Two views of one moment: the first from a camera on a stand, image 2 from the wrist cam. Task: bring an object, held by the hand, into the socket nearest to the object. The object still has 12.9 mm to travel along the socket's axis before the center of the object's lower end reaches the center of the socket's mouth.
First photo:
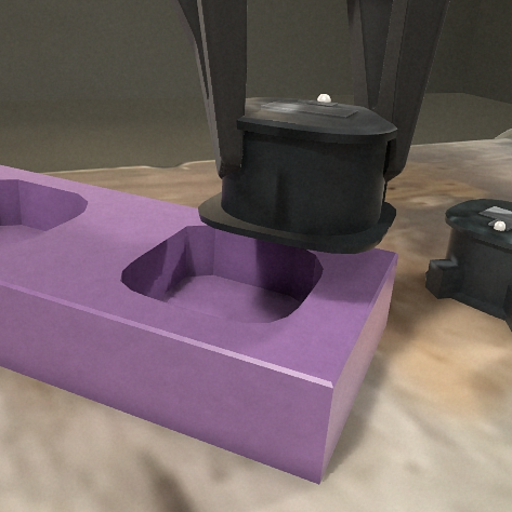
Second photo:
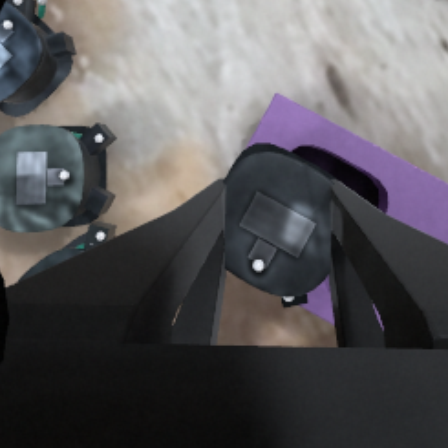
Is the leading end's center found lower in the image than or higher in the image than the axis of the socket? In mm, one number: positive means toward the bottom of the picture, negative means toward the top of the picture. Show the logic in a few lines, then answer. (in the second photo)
Leading end at (274, 217), socket at (319, 214)
Gap along the axis ≈ 12.9 mm
Pushed straight in, it lands at (275, 212)
Its miss has a component of 2.2 px toward the top of the picture
Scale that way ≈ 3.23 px/mm
Offset = 2.2 / 3.23 = 0.7 mm
Answer: -0.7
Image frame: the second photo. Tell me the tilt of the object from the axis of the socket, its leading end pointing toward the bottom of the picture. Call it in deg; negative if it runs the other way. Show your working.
Leading end at (274, 217)
20 mm back along its center line: (274, 229)
If it were straight, that would be at (274, 226)
The difference has a component of 2.9 px toward the bottom of the picture
At about 4.11 px/mm, that's 2.9 / 4.11 = 0.7 mm
Its tail end leans asin(0.7 / 20) = 2° that way, so its leading end points toward the top of the picture
Answer: -2
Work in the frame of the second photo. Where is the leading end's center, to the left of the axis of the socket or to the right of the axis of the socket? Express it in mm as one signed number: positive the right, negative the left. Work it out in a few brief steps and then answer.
Leading end at (274, 217), socket at (319, 214)
Gap along the axis ≈ 12.9 mm
Pushed straight in, it lands at (275, 212)
Its miss has a component of 44.6 px to the left
Scale that way ≈ 3.16 px/mm
Offset = 44.6 / 3.16 = 14.1 mm
Answer: -14.1
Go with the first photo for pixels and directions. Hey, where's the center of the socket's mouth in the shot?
(229, 266)
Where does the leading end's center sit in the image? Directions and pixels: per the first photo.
(302, 213)
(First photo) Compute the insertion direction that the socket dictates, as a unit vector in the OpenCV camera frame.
[-0.07, 0.93, 0.36]
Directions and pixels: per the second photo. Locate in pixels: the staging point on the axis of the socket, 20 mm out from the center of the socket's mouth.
(325, 223)
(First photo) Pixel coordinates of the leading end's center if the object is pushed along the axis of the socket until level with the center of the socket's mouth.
(296, 269)
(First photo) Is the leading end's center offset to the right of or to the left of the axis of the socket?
Right
